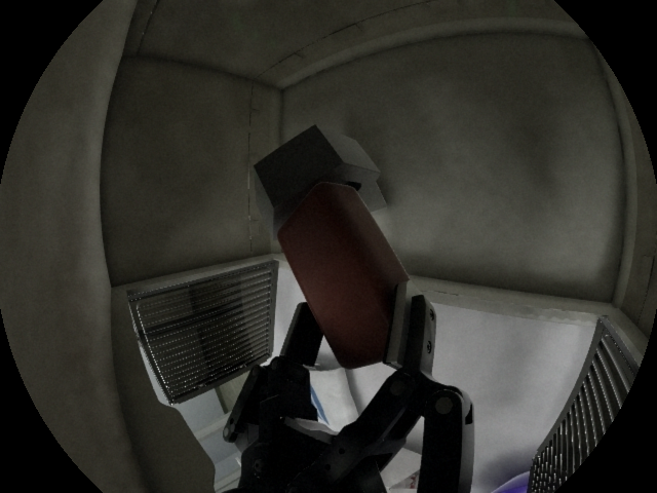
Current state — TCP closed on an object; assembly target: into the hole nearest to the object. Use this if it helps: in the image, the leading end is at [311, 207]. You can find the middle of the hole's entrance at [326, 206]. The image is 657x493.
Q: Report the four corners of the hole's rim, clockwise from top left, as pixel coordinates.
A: [335, 179], [365, 183], [319, 226], [287, 230]

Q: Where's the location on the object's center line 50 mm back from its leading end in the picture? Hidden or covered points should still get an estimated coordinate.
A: [348, 277]

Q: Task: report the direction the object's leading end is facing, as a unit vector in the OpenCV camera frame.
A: [-0.45, -0.85, 0.28]

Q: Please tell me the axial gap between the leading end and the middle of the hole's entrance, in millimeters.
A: 2.8 mm

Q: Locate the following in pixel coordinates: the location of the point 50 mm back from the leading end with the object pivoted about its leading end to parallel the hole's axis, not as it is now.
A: [350, 276]

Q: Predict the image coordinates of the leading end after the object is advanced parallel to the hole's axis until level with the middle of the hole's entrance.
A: [309, 203]

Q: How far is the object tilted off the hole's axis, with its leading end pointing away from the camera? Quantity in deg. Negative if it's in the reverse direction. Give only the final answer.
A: 3

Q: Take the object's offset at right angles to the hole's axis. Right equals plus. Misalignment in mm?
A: -8.9 mm

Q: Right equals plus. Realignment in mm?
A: 8.9 mm

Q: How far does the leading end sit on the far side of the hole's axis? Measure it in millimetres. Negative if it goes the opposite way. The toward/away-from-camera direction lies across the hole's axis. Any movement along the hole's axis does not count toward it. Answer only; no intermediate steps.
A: -19.4

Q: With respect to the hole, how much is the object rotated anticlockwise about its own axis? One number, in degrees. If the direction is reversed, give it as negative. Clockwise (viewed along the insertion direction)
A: 1
